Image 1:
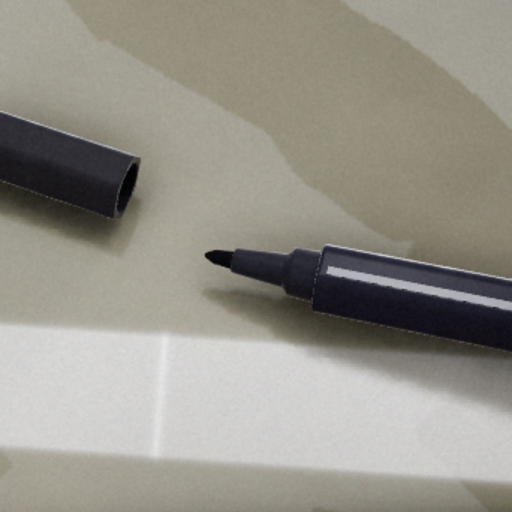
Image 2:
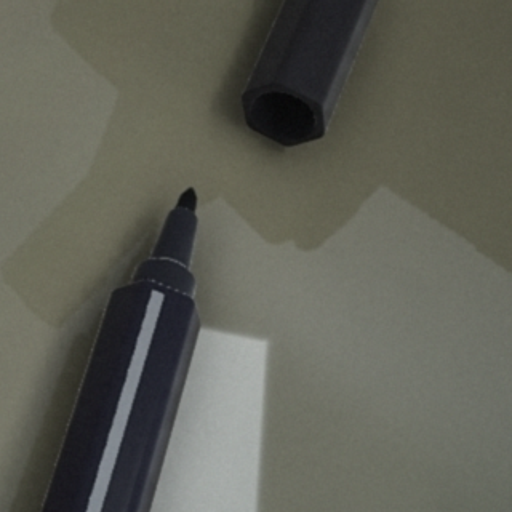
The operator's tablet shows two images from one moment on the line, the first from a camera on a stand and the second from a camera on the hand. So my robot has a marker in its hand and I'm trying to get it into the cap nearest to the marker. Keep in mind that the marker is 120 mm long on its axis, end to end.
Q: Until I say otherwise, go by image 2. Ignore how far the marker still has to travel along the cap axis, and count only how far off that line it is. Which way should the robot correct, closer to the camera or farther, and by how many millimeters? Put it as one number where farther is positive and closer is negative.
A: +1.4 mm
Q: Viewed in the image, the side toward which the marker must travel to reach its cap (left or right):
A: Right
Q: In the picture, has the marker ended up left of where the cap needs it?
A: Yes
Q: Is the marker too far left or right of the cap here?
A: left
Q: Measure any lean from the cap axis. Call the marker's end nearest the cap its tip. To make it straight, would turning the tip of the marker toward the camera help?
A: Yes
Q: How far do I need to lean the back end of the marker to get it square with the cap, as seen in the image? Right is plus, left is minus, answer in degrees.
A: -6°
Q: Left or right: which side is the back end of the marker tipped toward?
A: Right
